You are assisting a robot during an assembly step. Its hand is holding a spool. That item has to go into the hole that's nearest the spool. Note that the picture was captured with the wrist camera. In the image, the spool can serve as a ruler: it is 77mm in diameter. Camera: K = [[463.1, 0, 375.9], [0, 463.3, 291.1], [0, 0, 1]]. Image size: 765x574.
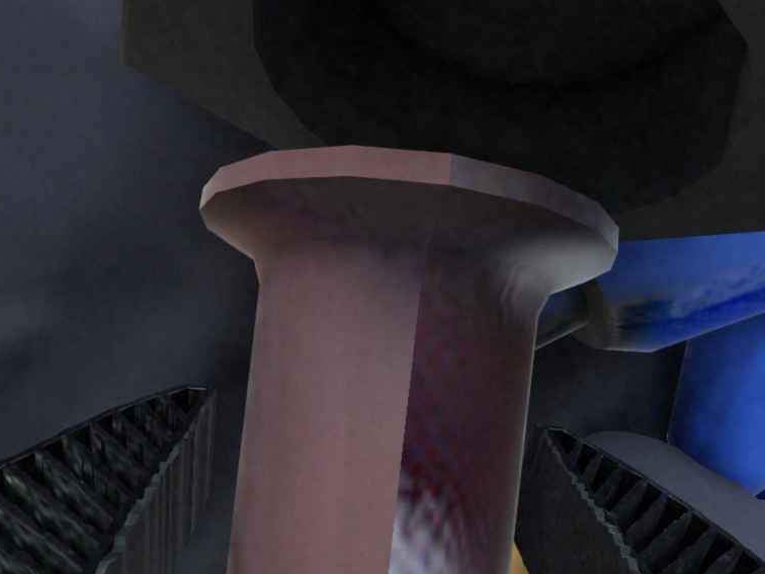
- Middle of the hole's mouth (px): [468, 122]
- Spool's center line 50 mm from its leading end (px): [373, 493]
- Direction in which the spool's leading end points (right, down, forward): [0.12, -0.98, 0.15]
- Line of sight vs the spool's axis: 74°
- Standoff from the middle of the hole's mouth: 18.5 mm
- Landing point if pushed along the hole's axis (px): [430, 156]
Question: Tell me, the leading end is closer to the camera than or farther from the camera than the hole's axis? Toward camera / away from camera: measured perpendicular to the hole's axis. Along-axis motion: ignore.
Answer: Farther
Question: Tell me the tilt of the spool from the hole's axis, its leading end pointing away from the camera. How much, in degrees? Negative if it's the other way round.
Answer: -1
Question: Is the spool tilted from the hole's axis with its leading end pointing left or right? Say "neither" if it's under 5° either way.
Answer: Left
